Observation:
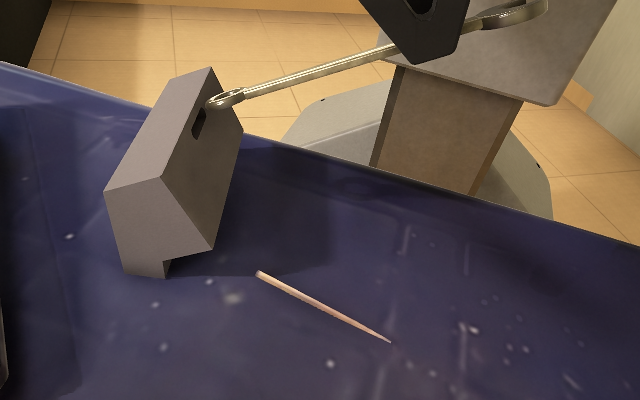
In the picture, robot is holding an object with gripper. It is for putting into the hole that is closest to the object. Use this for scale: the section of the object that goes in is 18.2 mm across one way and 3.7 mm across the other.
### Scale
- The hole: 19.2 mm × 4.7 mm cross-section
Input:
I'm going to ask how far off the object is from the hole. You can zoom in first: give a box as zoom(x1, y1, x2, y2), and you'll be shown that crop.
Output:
zoom(120, 0, 380, 260)
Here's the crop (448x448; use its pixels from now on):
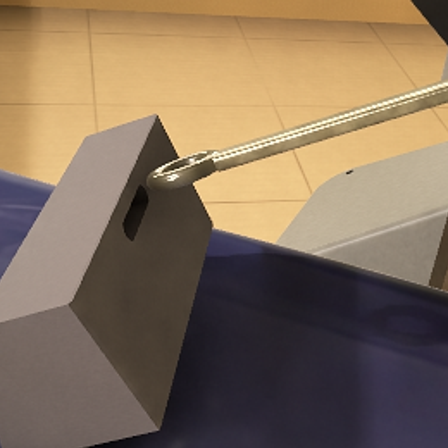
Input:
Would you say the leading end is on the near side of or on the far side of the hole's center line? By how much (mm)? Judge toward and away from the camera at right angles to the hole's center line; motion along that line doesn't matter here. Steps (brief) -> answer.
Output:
Leading end at (149,181), hole at (136,212)
Gap along the axis ≈ 2.3 mm
Pushed straight in, it lands at (140,184)
Its miss has a component of 13.5 px to the far side
Scale that way ≈ 1.85 px/mm
Offset = 13.5 / 1.85 = 7.3 mm
=> Far side, 7.3 mm
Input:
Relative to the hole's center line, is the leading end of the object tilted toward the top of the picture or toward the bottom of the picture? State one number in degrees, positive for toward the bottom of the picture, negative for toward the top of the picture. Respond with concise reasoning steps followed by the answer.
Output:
Leading end at (149,181)
50 mm back along its center line: (359,116)
If it were straight, that would be at (359,117)
The difference has a component of 0.7 px toward the top of the picture
At about 4.9 px/mm, that's 0.7 / 4.9 = 0.1 mm
Its tail end leans asin(0.1 / 50) = 0° that way
=> 0
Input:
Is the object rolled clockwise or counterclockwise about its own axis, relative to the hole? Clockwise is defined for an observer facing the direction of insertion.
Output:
Clockwise
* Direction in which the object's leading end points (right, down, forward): [-0.95, 0.22, 0.23]
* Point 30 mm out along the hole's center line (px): (262,174)
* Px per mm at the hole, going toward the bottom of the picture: 4.7
